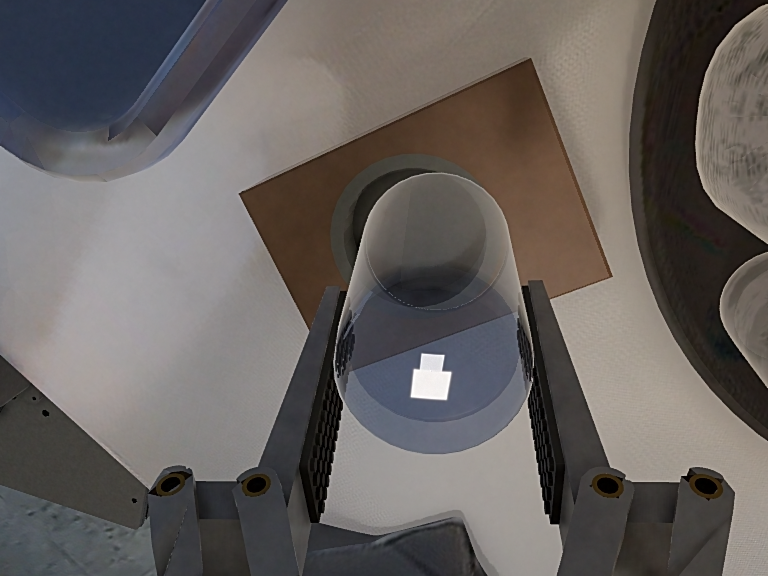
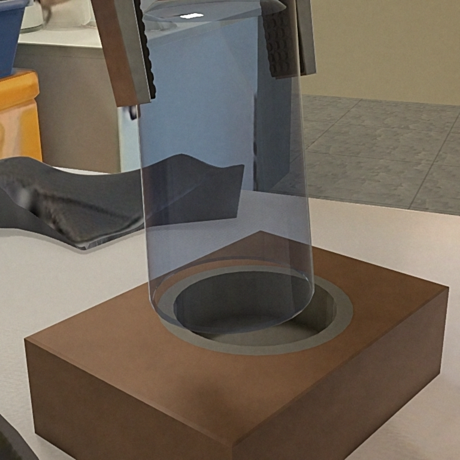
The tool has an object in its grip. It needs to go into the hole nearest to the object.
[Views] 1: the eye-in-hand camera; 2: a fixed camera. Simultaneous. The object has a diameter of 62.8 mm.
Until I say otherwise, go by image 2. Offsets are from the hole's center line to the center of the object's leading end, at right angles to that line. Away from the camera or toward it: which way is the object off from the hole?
toward
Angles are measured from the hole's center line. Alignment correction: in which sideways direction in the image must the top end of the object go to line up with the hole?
Right
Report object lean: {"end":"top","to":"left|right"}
{"end":"top","to":"left"}
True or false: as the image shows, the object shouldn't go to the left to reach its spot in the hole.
True
